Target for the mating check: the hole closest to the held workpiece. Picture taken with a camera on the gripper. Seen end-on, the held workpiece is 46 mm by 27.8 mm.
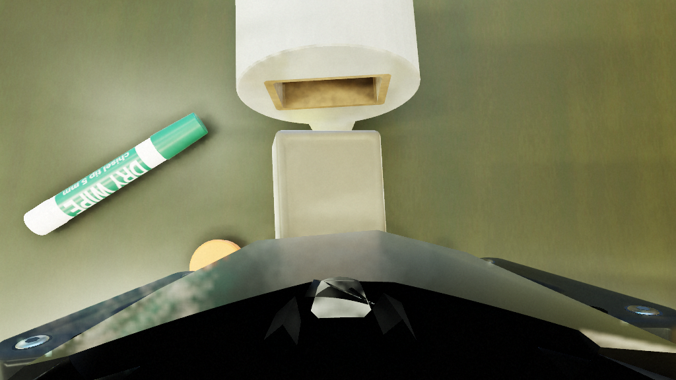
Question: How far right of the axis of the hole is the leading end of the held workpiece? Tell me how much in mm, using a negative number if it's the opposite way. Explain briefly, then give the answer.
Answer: Leading end at (323, 136), hole at (328, 93)
Gap along the axis ≈ 19.8 mm
Pushed straight in, it lands at (321, 96)
Its miss has a component of 7.2 px left
Scale that way ≈ 2.14 px/mm
Offset = 7.2 / 2.14 = 3.4 mm
Answer: -3.4
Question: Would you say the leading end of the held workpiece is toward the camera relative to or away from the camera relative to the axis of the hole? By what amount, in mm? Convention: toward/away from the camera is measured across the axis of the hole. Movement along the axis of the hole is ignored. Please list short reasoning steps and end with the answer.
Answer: Leading end at (323, 136), hole at (328, 93)
Gap along the axis ≈ 19.8 mm
Pushed straight in, it lands at (321, 96)
Its miss has a component of 2.4 px away from the camera
Scale that way ≈ 0.89 px/mm
Offset = 2.4 / 0.89 = 2.7 mm
Answer: Away, 2.7 mm
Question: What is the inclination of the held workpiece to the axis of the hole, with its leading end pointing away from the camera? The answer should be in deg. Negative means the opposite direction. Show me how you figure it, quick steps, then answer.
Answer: If it were straight, the held workpiece would be seen about 72° from end-on
It's seen about 78° from end-on
Its back end leans 78 - 72 = 6° away from the camera, so its leading end points toward the camera
Answer: -6
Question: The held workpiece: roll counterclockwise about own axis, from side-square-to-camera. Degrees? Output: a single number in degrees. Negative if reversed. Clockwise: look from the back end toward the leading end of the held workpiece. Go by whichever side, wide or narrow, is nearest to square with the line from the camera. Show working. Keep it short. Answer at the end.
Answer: Across its leading end, its midline runs from (273, 136) to (370, 136)
Square to the camera, that would run from (274, 139) to (372, 134)
So it's rolled about 12° clockwise
Answer: -12
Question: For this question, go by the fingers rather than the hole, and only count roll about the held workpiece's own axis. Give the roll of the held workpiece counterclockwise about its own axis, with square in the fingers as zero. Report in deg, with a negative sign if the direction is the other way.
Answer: -13
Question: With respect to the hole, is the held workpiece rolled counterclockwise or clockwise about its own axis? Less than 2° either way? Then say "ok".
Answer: Clockwise
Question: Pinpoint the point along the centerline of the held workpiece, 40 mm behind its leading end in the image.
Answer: (328, 223)
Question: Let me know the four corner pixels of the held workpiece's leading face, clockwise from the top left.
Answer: (276, 129), (380, 129), (362, 142), (272, 143)
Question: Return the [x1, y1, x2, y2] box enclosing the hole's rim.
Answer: [272, 76, 382, 108]
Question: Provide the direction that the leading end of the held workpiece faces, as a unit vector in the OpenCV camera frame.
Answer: [-0.05, -1.00, 0.07]
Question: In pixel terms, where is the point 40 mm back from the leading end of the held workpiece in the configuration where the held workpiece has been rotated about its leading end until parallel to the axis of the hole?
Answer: (327, 223)
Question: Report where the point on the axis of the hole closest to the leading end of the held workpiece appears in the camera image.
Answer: (331, 134)
